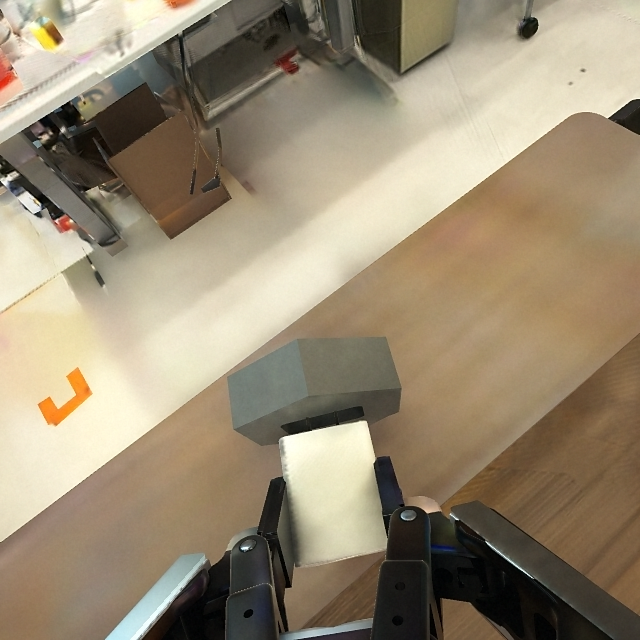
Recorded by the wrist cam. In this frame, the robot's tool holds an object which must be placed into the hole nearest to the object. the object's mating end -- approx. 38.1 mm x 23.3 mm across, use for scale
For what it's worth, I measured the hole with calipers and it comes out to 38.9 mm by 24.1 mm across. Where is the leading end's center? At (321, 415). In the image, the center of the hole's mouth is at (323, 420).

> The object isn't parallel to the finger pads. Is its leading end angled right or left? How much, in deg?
2° left

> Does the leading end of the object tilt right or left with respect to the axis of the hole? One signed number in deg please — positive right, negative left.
1

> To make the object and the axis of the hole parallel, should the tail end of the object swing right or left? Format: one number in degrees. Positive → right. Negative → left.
1

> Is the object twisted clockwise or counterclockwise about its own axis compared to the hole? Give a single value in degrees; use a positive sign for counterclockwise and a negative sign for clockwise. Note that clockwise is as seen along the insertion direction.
-2

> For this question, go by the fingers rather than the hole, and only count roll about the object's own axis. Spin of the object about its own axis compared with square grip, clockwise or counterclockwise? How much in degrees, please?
2° clockwise

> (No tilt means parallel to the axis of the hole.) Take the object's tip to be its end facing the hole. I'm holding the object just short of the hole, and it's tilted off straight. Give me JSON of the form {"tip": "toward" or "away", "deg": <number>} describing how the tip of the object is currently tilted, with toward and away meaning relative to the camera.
{"tip": "away", "deg": 4}

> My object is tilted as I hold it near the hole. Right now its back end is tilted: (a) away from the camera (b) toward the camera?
b

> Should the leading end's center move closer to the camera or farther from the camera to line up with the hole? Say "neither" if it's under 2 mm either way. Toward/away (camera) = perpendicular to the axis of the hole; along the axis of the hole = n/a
farther

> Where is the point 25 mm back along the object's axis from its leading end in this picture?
(332, 472)

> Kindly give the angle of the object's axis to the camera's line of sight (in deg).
72

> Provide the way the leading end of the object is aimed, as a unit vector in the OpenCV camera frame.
[-0.18, -0.84, 0.51]

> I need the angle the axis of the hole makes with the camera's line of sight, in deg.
77

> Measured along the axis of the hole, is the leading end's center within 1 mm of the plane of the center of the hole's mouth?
yes

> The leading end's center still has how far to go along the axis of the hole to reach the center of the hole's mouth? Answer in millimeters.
0.4 mm

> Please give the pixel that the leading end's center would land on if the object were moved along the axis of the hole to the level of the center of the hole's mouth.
(321, 414)
